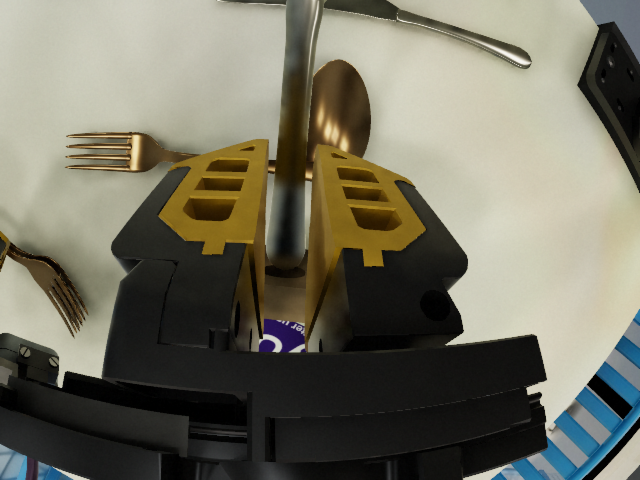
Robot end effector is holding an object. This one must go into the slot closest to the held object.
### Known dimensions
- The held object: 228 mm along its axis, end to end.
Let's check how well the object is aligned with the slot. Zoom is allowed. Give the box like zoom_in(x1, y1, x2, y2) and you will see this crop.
zoom_in(190, 140, 380, 330)
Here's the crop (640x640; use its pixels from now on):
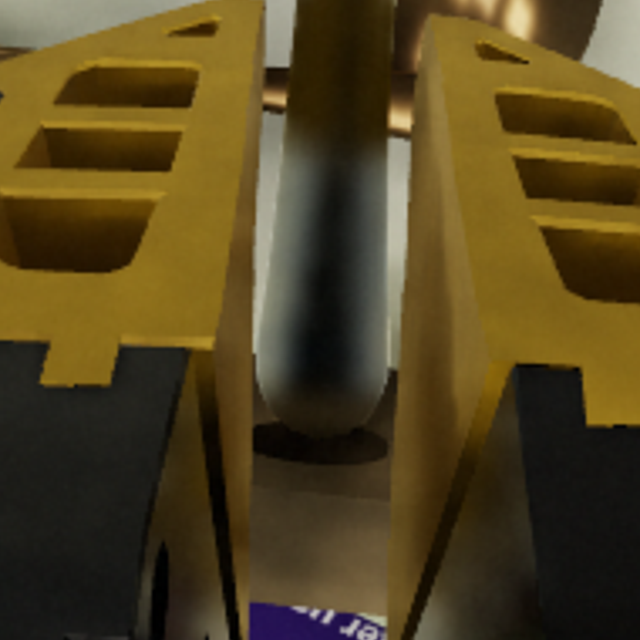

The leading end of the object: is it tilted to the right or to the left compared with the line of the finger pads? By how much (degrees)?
0 deg

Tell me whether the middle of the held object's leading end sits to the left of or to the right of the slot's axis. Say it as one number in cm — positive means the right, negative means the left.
0.01

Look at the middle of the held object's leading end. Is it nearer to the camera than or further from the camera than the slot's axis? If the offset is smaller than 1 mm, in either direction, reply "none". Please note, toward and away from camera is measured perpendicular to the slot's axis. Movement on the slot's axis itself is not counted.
further

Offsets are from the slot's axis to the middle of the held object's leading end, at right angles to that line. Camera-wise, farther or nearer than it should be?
Farther

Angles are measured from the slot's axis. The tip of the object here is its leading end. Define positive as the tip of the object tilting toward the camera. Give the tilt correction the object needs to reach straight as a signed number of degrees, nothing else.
2

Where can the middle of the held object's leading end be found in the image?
[318, 428]

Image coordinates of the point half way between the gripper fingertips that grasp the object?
[341, 60]

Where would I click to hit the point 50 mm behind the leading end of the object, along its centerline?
[342, 120]

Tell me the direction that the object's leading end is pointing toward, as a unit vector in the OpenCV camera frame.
[-0.12, 0.71, 0.70]

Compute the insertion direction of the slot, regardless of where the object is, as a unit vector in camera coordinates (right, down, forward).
[-0.12, 0.73, 0.67]

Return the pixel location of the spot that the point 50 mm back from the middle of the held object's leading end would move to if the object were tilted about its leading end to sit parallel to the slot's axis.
[342, 110]
